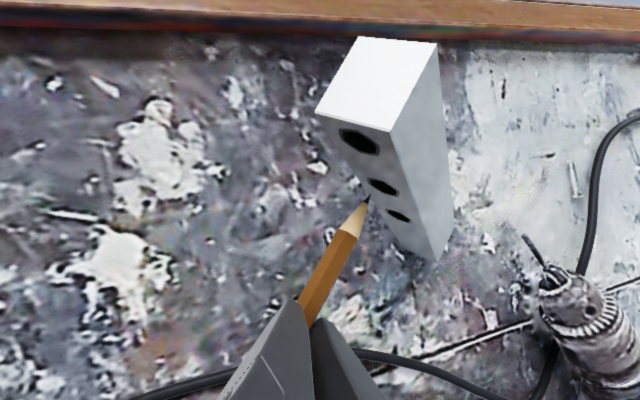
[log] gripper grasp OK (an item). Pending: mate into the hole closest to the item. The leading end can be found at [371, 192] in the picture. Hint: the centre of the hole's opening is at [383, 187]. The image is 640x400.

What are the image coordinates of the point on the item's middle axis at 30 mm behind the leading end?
[322, 280]
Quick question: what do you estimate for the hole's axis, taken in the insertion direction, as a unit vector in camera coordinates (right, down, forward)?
[0.48, -0.86, 0.17]
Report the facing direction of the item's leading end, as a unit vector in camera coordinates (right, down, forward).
[0.50, -0.83, 0.25]
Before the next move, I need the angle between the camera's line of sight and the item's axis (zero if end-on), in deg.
69.8 degrees
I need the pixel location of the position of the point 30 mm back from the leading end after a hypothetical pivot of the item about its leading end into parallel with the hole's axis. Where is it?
[324, 281]
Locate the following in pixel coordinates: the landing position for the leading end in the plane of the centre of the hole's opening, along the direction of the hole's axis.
[380, 176]
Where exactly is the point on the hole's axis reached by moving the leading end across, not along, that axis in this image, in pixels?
[374, 203]
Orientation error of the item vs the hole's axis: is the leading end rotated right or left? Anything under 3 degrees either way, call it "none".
none
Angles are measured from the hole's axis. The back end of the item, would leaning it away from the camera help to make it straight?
Yes
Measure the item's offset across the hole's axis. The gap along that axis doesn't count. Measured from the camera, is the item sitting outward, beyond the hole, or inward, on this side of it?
Inward
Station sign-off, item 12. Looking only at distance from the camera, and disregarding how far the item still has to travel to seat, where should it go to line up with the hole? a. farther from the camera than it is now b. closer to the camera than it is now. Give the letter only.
a
